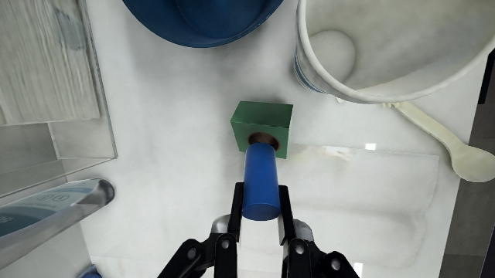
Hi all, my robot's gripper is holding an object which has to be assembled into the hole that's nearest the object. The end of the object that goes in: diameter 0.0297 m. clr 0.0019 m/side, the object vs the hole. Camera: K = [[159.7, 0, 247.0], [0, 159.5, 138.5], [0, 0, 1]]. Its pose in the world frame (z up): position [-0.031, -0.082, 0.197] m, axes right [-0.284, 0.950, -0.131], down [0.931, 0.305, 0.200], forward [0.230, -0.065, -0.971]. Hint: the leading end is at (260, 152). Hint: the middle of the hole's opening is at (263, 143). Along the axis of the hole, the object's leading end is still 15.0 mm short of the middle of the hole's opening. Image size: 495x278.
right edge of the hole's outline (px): (278, 147)
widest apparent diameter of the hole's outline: 31 px
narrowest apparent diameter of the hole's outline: 18 px
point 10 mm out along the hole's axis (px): (261, 150)
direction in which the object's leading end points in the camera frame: [0.05, -0.66, 0.75]
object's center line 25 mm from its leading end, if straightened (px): (253, 174)
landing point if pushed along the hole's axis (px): (263, 141)
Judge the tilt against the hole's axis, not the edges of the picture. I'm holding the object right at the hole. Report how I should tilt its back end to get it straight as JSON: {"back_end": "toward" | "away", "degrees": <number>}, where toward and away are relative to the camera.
{"back_end": "away", "degrees": 12}
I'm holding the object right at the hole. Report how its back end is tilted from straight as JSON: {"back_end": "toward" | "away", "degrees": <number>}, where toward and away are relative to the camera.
{"back_end": "toward", "degrees": 12}
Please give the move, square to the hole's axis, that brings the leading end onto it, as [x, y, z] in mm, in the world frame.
[2.7, 0.4, -2.3]
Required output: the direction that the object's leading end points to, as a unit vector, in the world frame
[-0.46, -0.20, -0.87]
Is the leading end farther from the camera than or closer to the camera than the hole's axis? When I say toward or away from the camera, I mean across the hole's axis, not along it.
closer
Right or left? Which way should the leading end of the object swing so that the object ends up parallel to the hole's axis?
right
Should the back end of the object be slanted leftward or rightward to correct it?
It should be slanted leftward.
